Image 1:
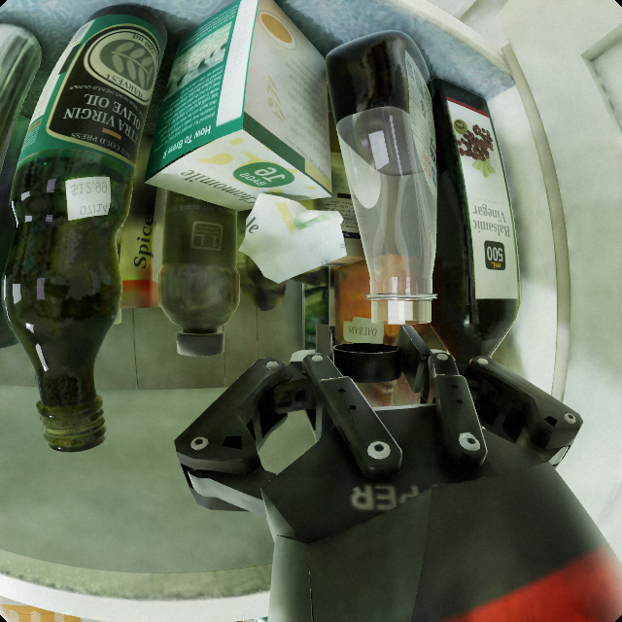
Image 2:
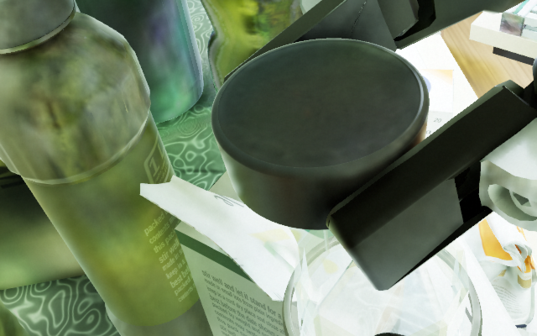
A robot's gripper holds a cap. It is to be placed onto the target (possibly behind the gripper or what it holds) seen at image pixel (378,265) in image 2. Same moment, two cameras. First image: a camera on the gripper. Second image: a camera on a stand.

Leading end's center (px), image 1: (366, 347)
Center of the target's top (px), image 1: (401, 322)
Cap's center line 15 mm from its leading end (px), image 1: (366, 373)
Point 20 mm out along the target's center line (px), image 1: (400, 358)
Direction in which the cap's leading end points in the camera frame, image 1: [-0.01, -1.00, -0.03]
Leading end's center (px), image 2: (323, 156)
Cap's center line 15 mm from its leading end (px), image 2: (316, 98)
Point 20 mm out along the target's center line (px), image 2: (377, 196)
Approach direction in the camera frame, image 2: [0.14, 0.70, 0.70]
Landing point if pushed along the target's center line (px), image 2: (328, 200)
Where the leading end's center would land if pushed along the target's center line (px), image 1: (366, 322)
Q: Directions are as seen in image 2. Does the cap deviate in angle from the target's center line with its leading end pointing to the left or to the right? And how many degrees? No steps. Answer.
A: Right, 1°
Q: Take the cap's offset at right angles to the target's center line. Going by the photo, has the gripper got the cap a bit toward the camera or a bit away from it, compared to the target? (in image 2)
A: A bit away from the camera, 17 mm.
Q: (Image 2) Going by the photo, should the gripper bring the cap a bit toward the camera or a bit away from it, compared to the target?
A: A bit toward the camera, 17 mm.
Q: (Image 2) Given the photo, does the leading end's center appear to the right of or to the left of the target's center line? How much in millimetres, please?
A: Left, 9 mm
